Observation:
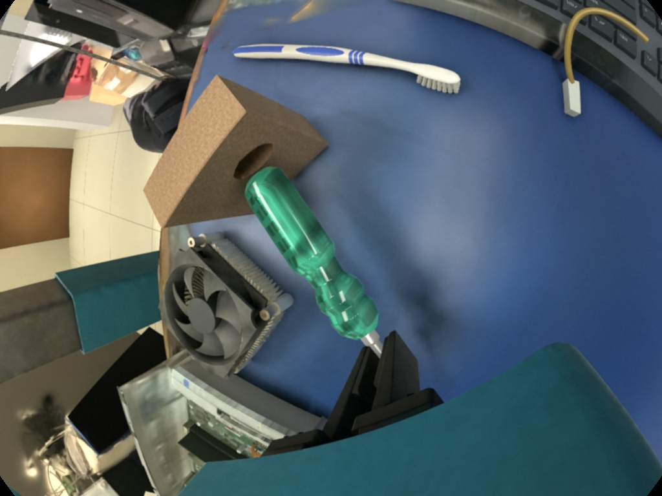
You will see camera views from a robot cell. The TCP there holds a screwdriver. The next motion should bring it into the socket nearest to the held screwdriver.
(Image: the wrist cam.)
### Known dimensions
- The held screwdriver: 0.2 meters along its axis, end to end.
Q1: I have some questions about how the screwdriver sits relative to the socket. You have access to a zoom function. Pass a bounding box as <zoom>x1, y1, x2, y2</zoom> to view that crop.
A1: <zoom>190, 110, 410, 330</zoom>
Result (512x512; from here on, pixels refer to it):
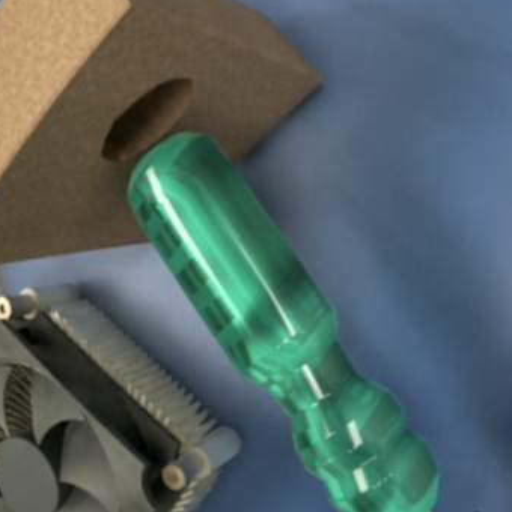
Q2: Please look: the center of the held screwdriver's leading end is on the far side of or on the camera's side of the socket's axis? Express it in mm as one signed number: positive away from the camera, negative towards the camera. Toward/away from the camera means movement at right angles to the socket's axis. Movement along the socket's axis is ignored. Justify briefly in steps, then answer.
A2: Leading end at (159, 157), socket at (147, 120)
Gap along the axis ≈ 4.7 mm
Pushed straight in, it lands at (149, 142)
Its miss has a component of 18.5 px away from the camera
Scale that way ≈ 2.03 px/mm
Offset = 18.5 / 2.03 = 9.1 mm
So: 9.1
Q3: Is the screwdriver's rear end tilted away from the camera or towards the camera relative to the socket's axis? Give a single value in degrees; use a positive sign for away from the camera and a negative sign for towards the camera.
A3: 4
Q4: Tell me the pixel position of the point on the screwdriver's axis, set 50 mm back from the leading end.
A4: (288, 338)
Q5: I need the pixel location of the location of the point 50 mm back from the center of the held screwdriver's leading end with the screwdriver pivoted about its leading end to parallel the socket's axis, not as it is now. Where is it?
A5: (290, 335)
